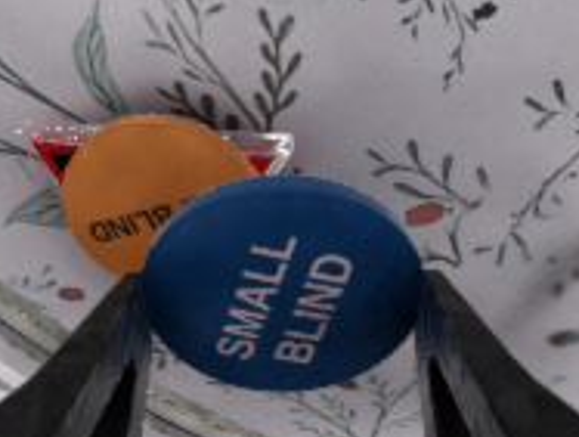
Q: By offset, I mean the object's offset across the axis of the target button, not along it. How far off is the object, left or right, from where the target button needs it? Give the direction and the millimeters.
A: 26.9 mm right
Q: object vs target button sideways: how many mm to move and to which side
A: 26.9 mm, left
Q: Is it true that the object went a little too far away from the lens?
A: No
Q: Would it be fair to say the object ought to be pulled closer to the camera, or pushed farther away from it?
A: pushed
